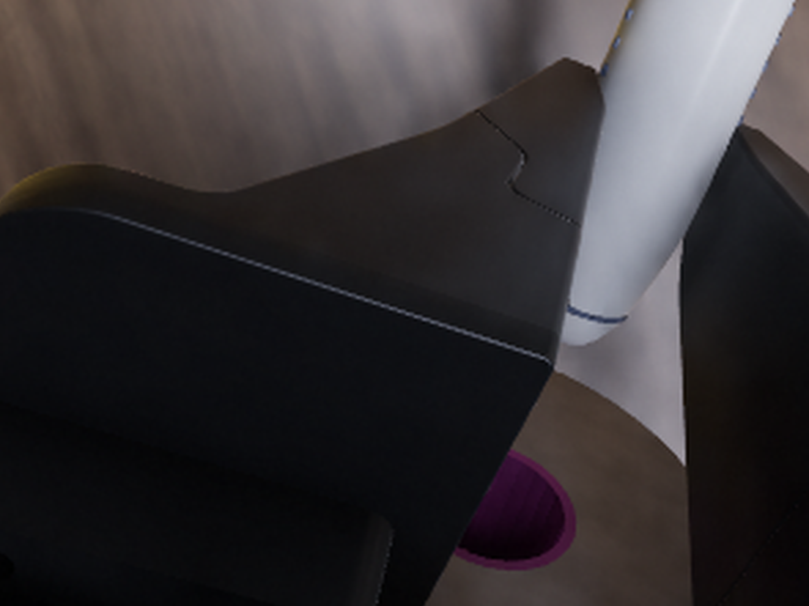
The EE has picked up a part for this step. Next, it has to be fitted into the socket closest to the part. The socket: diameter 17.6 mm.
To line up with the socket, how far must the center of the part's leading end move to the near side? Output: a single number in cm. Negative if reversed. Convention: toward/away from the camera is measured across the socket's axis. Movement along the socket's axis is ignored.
+0.61
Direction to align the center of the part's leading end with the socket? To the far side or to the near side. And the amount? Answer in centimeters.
0.61 cm to the near side
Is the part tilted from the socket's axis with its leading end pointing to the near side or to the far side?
near side
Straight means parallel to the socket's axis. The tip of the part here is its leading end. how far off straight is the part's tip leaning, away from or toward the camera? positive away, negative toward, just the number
-6°
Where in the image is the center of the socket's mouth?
[490, 501]
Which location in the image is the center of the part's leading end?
[560, 340]
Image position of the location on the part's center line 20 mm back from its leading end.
[628, 183]
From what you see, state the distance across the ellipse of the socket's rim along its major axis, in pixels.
158
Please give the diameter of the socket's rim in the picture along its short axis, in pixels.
104
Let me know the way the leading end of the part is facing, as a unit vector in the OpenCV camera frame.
[-0.38, 0.89, 0.24]
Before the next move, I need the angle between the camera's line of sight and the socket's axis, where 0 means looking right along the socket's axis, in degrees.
51
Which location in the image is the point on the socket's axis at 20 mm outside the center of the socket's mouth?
[549, 357]
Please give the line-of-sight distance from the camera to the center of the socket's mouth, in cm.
15.1 cm
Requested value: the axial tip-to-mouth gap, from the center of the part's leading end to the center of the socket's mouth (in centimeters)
1.87
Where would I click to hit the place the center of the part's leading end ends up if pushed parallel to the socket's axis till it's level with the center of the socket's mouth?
[507, 470]
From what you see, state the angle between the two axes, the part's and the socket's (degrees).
6
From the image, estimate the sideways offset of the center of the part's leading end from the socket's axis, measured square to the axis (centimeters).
0.61
